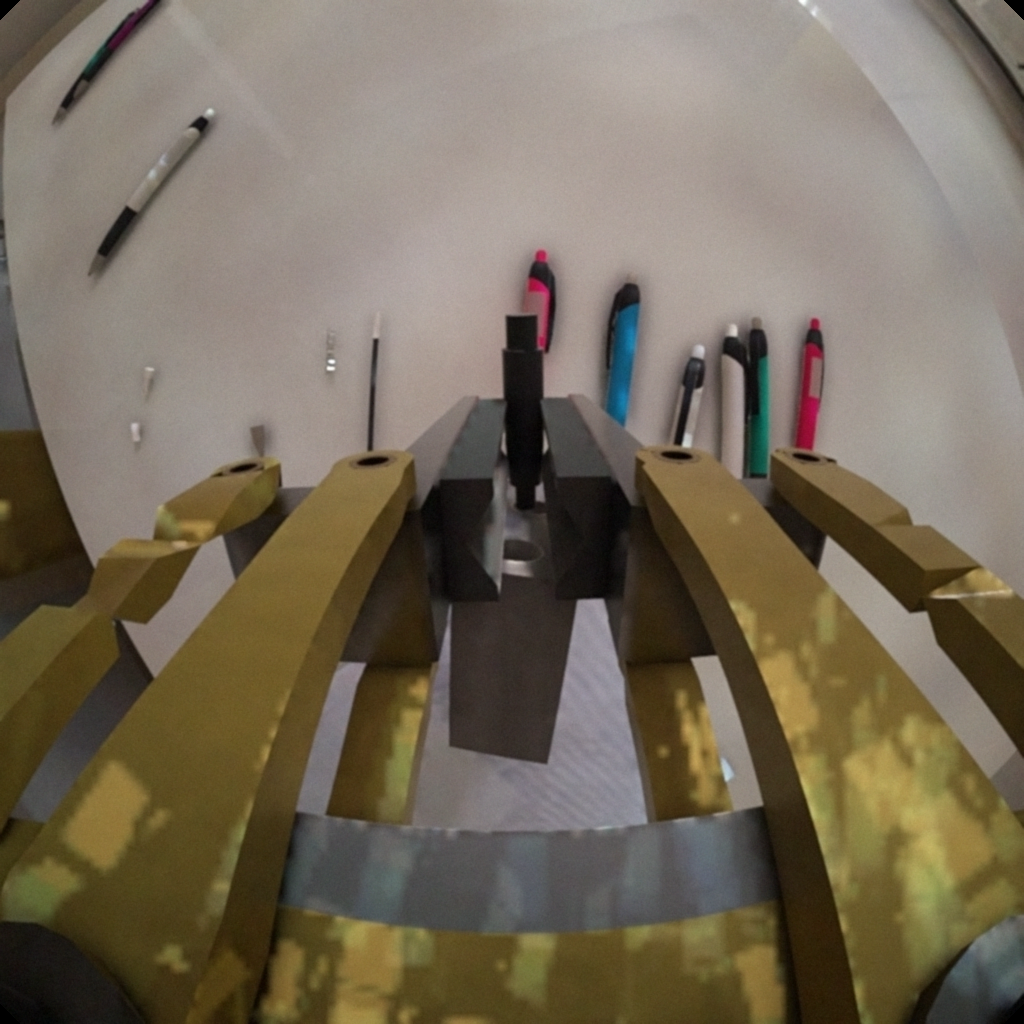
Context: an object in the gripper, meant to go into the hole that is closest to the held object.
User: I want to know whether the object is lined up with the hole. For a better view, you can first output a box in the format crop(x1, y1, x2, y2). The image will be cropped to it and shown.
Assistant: crop(400, 340, 620, 560)
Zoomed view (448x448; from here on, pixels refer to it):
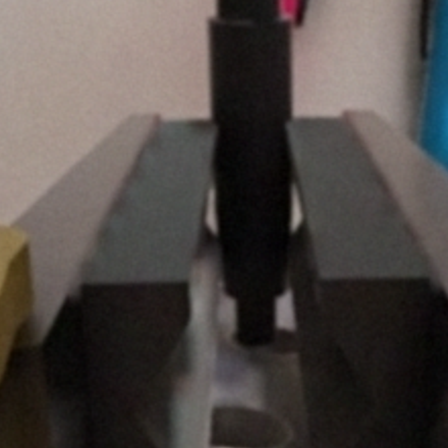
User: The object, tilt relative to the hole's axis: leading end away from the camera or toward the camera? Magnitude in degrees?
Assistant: away, 6.7°
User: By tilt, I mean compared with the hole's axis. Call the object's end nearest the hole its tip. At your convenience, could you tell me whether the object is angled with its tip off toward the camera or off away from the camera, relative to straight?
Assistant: Away
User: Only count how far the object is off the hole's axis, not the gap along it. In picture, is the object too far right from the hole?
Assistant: No
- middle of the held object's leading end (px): (256, 337)
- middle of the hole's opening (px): (272, 340)
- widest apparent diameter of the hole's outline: 85 px
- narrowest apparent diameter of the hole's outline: 28 px
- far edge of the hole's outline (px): (273, 326)
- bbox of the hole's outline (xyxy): [229, 325, 314, 355]
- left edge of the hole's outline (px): (229, 335)
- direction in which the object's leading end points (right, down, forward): [0.03, 0.89, 0.45]
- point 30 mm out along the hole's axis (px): (292, 132)
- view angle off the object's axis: 64.0°
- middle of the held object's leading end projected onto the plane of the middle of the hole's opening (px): (255, 343)
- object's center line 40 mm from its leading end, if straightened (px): (282, 53)
